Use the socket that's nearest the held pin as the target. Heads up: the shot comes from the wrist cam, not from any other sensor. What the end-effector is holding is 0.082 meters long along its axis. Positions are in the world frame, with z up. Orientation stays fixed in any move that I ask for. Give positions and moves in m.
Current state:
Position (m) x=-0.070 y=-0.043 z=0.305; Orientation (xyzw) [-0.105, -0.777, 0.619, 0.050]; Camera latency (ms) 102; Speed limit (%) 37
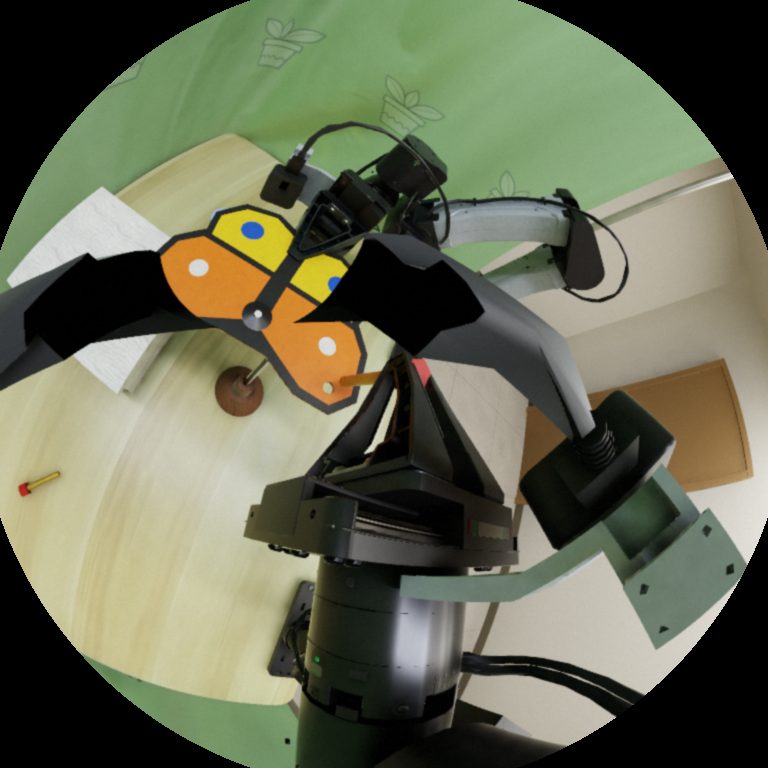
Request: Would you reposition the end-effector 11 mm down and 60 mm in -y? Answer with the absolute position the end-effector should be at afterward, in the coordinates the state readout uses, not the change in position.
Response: x=-0.070 y=-0.103 z=0.294
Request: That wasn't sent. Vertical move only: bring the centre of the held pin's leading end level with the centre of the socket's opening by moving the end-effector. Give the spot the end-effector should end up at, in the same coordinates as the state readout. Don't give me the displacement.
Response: x=-0.070 y=-0.043 z=0.289
